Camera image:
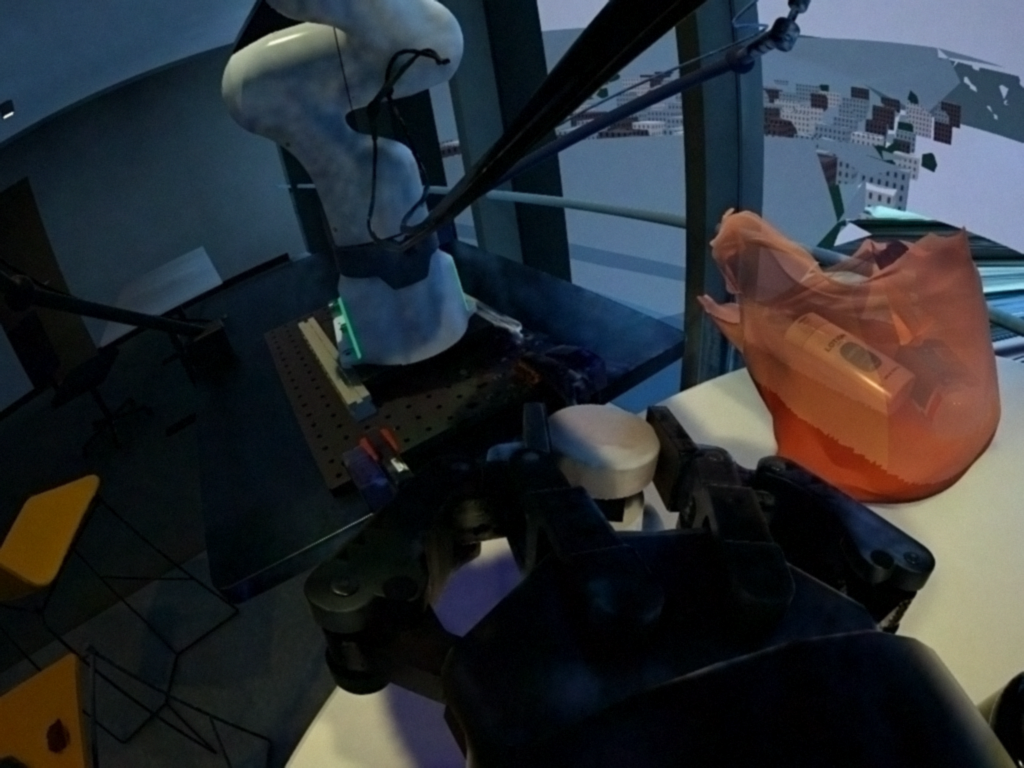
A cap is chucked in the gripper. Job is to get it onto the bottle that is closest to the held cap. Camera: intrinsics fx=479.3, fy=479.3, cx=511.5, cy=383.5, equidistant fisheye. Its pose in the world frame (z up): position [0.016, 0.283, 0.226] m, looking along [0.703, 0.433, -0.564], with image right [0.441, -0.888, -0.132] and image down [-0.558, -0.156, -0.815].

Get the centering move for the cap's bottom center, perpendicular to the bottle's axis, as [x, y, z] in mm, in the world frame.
[-1.7, -0.1, 0.0]
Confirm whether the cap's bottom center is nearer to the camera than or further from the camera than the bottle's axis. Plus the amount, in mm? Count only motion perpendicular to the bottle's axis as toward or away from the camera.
1.6 mm further
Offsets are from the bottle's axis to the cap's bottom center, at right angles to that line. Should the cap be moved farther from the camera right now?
No
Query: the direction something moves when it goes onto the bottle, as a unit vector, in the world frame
[0.00, 0.00, -1.00]
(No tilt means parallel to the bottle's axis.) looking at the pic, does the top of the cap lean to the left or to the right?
right
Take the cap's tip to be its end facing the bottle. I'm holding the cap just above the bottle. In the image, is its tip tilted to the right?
No
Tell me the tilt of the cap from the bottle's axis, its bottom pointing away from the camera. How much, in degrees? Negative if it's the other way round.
-9
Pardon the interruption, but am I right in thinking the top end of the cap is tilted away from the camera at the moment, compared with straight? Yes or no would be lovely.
Yes
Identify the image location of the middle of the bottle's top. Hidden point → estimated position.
x=596, y=497
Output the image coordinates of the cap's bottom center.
x=597, y=462
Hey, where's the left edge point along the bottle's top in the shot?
x=548, y=498
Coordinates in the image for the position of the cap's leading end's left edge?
x=539, y=456
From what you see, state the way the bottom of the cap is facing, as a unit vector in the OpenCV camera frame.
[-0.05, 0.89, 0.45]
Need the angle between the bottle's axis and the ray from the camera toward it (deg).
41
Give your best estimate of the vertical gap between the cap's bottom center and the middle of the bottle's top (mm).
16.5
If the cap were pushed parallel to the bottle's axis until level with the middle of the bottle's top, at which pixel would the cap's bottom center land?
x=597, y=494
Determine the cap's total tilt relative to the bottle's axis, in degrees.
13
